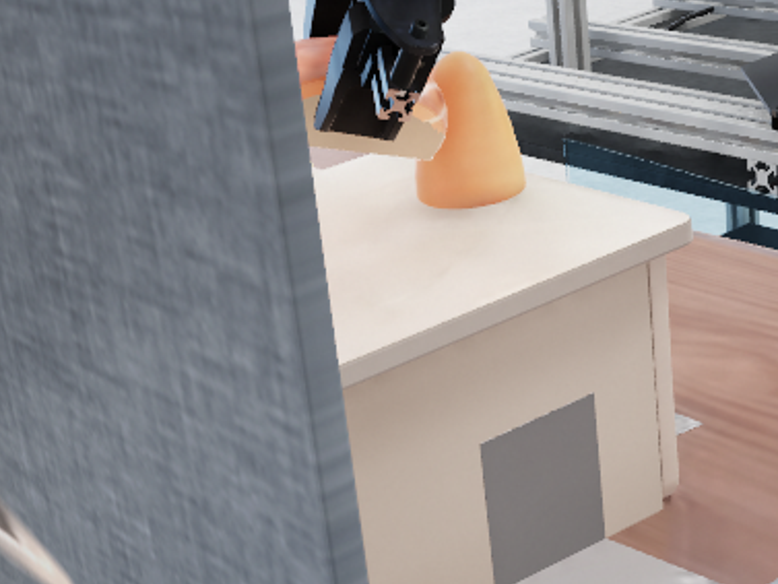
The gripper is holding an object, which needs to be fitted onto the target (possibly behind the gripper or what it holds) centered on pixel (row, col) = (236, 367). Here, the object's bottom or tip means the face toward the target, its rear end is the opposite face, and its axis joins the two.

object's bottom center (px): (350, 131)
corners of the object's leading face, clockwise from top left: (263, 97), (418, 117), (438, 165), (277, 146)
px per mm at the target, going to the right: 3.2
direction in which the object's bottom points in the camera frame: [-0.23, 0.79, 0.57]
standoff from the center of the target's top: 31.5 mm

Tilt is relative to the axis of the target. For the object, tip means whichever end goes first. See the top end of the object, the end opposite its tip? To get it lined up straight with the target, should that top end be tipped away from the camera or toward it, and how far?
Away from the camera, 14.2 degrees.

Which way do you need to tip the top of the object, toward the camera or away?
away

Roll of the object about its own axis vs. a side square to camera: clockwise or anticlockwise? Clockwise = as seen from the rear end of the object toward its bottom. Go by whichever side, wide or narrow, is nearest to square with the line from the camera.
anticlockwise

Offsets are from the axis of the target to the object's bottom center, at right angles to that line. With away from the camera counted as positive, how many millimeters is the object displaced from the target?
11.1 mm

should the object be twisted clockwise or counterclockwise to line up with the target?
counterclockwise

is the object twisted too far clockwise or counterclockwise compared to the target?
clockwise

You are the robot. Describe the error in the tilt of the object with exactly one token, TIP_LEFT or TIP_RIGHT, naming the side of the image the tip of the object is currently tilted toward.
TIP_LEFT

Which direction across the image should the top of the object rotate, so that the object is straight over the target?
Left
